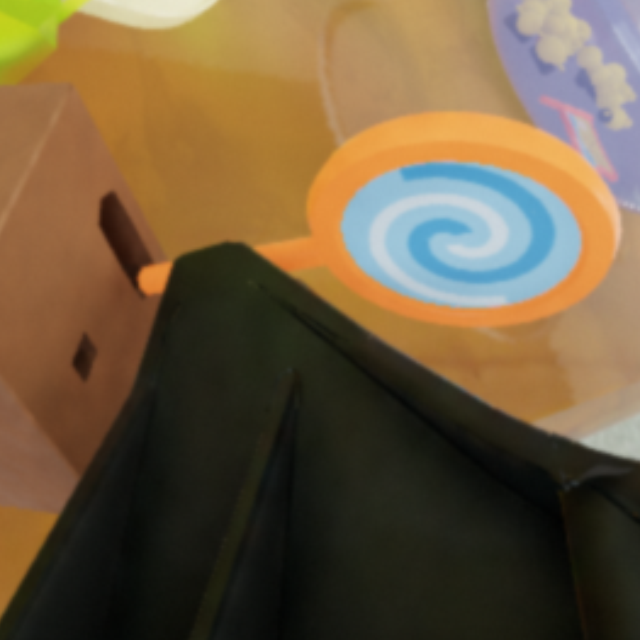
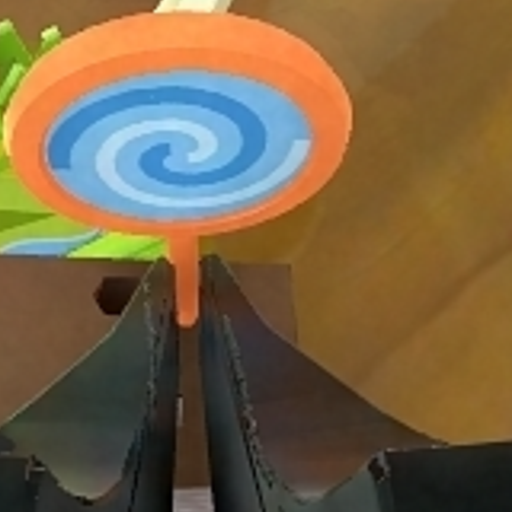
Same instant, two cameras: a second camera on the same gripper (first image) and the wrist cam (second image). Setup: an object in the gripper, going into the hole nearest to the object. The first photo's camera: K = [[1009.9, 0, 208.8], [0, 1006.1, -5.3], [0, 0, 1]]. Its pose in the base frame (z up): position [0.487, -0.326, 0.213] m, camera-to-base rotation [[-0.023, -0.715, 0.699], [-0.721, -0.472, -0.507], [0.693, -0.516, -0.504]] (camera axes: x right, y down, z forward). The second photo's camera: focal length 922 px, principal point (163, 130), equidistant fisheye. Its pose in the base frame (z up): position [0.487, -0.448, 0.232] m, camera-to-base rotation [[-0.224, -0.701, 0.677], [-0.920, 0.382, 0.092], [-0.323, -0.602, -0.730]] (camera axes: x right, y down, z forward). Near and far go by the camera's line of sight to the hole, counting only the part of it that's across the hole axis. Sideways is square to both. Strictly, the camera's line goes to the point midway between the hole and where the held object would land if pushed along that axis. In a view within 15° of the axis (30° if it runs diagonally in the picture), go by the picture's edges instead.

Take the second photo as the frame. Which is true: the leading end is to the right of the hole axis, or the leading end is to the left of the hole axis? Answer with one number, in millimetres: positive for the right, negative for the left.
5.1
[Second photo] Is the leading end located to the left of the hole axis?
no
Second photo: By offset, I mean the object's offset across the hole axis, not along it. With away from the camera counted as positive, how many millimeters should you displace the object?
2.4 mm
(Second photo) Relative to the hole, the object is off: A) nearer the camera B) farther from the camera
A
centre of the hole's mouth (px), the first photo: (128, 246)
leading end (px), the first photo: (141, 281)
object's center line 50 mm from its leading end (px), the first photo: (430, 231)
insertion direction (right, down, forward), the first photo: [-0.92, 0.07, 0.40]
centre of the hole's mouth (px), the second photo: (162, 297)
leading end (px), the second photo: (185, 316)
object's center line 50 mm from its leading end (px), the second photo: (179, 157)
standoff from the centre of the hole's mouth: 2.7 mm
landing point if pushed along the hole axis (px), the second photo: (182, 322)
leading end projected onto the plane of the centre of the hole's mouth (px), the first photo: (126, 280)
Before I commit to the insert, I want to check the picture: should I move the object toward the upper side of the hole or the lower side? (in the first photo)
Move it toward the upper side in the picture.
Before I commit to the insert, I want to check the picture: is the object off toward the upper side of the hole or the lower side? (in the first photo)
It's off toward the lower side in the picture.
